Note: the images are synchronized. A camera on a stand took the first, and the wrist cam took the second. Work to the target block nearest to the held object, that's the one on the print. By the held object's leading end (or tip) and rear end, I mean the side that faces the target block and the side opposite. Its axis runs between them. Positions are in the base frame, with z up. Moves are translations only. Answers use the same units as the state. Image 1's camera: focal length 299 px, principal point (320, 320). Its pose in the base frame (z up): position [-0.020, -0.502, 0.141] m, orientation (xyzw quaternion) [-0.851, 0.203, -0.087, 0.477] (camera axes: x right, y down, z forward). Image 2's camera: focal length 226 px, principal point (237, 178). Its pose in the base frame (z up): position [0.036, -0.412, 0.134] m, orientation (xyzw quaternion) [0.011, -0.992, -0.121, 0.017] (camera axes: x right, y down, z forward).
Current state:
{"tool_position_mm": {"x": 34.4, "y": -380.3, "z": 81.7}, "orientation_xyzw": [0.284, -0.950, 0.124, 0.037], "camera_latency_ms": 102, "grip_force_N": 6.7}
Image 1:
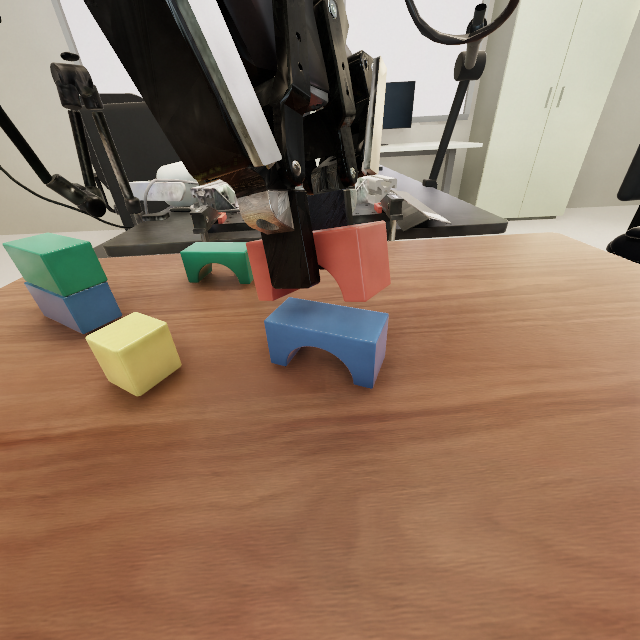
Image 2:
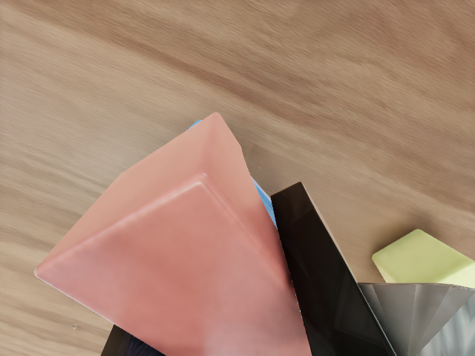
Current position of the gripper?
{"x": 34.4, "y": -380.3, "z": 81.7}
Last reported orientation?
[0.284, -0.950, 0.124, 0.037]
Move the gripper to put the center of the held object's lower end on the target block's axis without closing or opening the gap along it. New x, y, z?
{"x": 36.9, "y": -378.3, "z": 81.7}
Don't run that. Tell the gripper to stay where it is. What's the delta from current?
{"x": 0.0, "y": 0.0, "z": 0.0}
